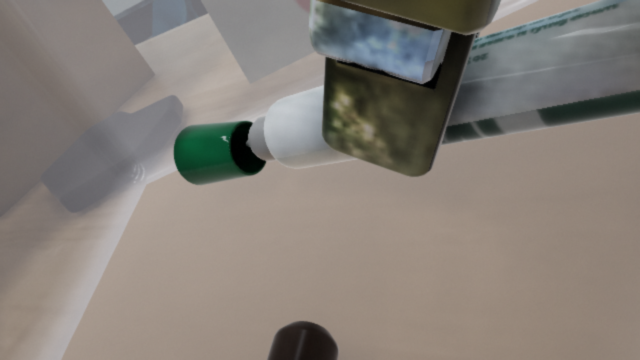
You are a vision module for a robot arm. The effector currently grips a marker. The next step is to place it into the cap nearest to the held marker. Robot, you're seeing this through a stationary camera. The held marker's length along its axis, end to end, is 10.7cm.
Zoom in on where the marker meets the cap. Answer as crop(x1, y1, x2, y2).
crop(200, 70, 360, 230)
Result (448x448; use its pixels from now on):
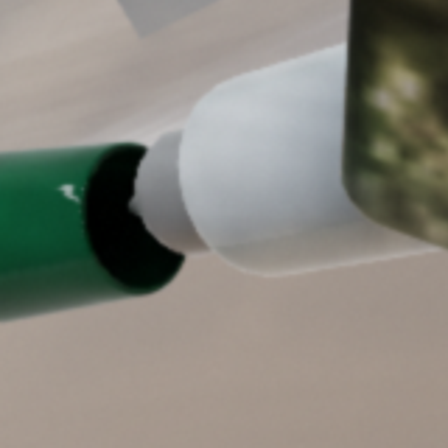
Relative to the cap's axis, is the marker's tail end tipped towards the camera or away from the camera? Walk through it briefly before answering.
Leading end at (132, 206)
20 mm back along its center line: (285, 171)
If it were straight, that would be at (294, 183)
The difference has a component of 6.9 px towards the camera
At about 7.29 px/mm, that's 6.9 / 7.29 = 0.9 mm
Its tail end leans asin(0.9 / 20) = 3° that way, so its leading end points away from the camera
=> Towards
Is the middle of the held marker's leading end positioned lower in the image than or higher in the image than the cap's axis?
Higher
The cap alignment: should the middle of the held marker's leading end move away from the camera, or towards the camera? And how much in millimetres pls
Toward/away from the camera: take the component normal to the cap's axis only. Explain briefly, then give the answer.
Leading end at (132, 206), cap at (138, 218)
Gap along the axis ≈ 1.3 mm
Pushed straight in, it lands at (122, 208)
Its miss has a component of 14.3 px towards the camera
Scale that way ≈ 7.48 px/mm
Offset = 14.3 / 7.48 = 1.9 mm
=> Away, 1.9 mm
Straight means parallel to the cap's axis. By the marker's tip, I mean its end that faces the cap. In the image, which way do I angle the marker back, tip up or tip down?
Tip up
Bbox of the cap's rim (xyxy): [85, 148, 187, 288]
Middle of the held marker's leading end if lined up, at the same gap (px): (148, 217)
